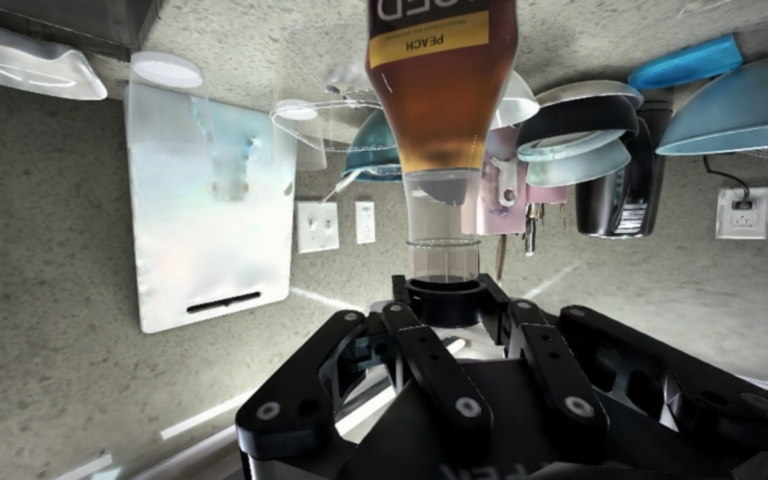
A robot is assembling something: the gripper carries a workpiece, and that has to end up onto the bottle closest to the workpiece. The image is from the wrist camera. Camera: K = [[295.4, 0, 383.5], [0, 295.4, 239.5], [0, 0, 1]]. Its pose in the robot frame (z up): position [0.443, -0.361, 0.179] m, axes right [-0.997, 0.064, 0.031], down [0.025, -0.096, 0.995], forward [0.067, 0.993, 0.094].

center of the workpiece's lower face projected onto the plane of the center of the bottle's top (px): (444, 276)
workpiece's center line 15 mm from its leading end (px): (444, 310)
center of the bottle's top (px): (443, 274)
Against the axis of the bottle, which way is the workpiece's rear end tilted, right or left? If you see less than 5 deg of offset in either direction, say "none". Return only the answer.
none
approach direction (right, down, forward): [-0.03, -1.00, -0.09]
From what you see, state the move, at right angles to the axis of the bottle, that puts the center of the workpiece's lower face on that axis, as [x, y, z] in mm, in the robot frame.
[-0.2, 4.6, 0.0]
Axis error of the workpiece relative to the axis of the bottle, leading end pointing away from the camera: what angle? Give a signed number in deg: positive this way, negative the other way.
0
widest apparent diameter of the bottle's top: 68 px
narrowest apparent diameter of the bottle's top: 14 px
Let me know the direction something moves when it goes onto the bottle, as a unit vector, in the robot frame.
[0.00, 0.00, -1.00]
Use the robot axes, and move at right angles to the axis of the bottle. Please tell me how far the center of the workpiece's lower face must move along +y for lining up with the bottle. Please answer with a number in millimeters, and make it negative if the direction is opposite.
4.6
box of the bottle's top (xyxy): [410, 268, 477, 282]
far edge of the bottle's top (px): (443, 268)
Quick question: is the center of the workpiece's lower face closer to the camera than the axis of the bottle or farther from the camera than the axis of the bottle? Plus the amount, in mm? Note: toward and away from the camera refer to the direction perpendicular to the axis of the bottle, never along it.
Can't tell exactly from this view: probably between 14.0 mm closer and 3.0 mm closer. I'd look again from closer, or from another side.
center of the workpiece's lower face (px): (444, 282)
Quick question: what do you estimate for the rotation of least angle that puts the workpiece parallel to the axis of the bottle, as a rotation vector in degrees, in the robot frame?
[0, 0, 0]
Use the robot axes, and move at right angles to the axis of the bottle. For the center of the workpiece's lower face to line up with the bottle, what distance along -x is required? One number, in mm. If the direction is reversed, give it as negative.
0.2
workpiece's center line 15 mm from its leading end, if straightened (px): (444, 310)
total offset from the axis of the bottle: 4.6 mm
